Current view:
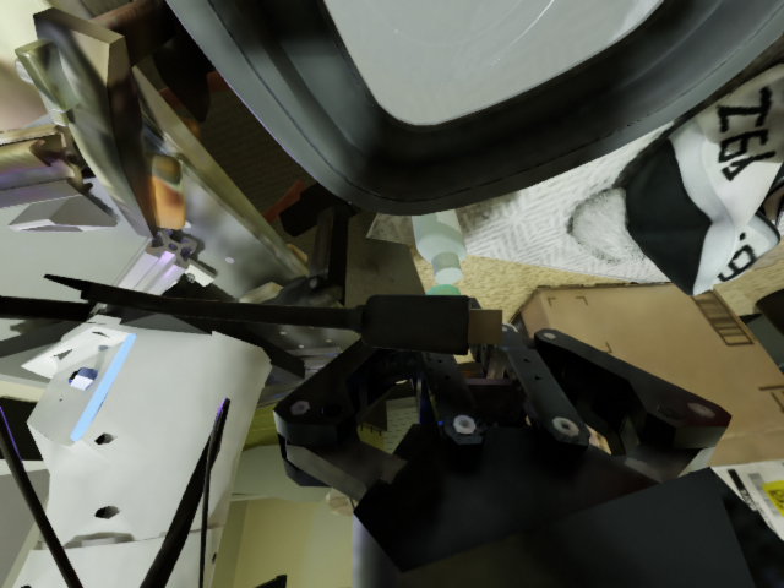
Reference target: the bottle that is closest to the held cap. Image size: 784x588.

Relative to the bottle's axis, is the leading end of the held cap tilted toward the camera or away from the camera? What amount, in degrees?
14° away
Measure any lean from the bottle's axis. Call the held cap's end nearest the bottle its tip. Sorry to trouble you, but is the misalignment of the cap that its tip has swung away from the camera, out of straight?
Yes
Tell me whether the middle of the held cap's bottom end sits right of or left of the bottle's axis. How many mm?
6.2 mm left
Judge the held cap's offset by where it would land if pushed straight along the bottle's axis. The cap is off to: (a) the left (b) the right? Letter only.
a
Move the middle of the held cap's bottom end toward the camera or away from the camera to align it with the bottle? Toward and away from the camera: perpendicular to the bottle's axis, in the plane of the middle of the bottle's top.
Toward
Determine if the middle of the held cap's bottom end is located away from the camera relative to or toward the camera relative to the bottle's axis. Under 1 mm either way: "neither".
Away
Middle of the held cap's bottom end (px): (442, 297)
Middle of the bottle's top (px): (448, 276)
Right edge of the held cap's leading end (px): (460, 293)
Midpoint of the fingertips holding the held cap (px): (444, 312)
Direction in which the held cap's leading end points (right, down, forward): [0.00, -0.67, 0.74]
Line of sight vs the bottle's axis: 54°
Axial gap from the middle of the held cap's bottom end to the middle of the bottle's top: 10.6 mm
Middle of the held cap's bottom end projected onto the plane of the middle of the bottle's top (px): (439, 283)
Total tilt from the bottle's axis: 14°
